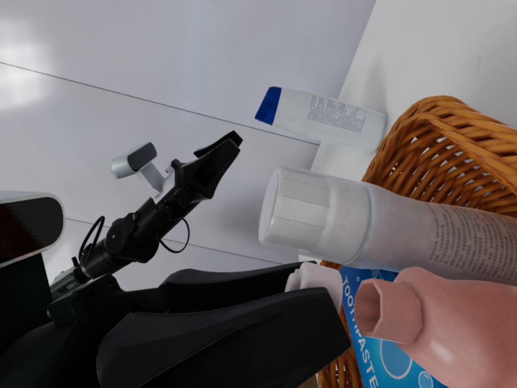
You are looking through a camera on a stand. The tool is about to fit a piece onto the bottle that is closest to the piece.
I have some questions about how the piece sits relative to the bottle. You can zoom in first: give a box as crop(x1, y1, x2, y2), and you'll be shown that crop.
crop(240, 210, 410, 380)
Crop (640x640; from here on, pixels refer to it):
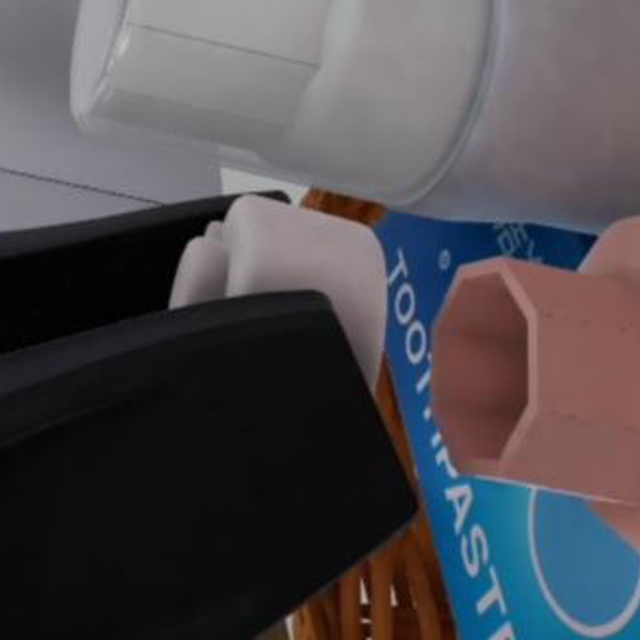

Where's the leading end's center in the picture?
(348, 347)

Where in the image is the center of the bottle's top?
(479, 365)

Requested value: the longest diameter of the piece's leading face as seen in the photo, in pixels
257 px

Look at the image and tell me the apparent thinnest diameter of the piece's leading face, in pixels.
70 px

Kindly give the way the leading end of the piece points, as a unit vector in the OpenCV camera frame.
[0.97, 0.25, -0.05]

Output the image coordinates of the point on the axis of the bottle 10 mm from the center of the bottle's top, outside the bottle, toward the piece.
(378, 344)

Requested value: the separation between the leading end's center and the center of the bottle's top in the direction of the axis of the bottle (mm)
6.6 mm

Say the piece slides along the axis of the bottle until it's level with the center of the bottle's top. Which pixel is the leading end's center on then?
(407, 359)

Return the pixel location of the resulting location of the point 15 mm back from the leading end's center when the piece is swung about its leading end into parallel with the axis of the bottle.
(211, 320)

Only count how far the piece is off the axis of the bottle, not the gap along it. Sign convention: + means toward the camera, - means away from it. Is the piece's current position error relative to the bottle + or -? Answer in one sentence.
The error is -.

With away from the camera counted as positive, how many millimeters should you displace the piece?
-14.3 mm

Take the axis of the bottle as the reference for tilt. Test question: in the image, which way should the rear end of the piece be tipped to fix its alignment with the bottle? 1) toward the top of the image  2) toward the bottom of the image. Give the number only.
2

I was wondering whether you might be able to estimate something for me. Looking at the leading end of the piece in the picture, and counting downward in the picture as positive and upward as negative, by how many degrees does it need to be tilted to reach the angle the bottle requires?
-4°

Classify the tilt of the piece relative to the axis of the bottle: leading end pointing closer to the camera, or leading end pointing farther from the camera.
Closer

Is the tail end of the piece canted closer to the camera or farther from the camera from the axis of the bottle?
Farther
